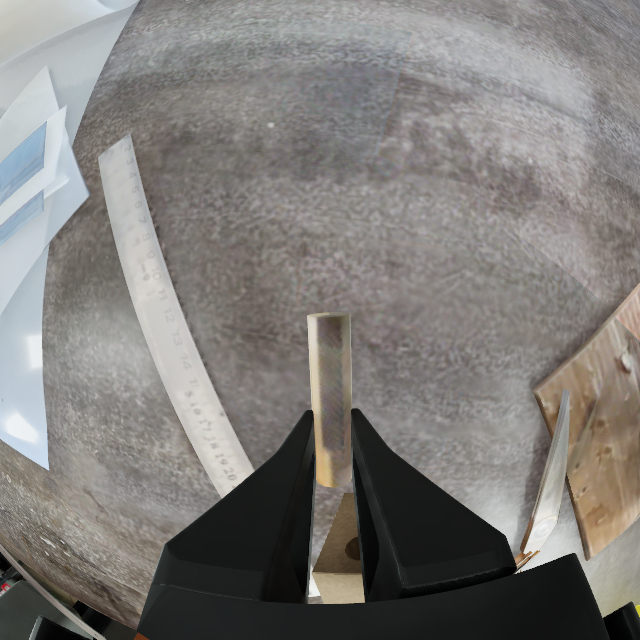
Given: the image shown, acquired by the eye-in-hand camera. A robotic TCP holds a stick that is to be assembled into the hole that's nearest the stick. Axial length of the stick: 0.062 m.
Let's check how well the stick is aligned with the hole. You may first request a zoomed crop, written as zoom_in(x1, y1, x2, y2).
zoom_in(200, 330, 480, 610)
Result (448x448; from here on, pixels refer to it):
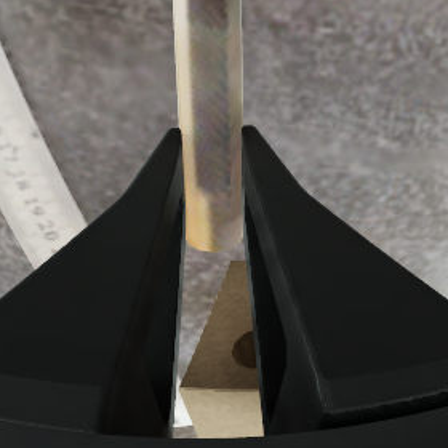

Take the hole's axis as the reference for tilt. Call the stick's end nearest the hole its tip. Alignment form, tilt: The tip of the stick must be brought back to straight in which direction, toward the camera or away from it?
The tip must be brought back 6° toward the camera.

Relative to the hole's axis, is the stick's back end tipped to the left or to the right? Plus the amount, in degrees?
right, 10°

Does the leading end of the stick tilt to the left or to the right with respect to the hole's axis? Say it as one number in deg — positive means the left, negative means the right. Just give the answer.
10

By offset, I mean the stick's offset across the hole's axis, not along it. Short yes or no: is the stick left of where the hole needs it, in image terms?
Yes

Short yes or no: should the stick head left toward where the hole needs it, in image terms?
No

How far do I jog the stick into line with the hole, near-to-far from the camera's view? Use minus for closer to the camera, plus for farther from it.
-8.7 mm
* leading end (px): (214, 235)
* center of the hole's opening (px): (264, 347)
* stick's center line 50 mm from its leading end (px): (206, 33)
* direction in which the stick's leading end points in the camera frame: [0.05, 0.99, 0.13]
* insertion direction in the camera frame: [0.23, 0.97, 0.04]
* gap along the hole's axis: 32.3 mm
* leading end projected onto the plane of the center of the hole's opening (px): (240, 331)
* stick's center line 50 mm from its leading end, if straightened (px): (163, 35)
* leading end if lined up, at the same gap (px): (239, 248)
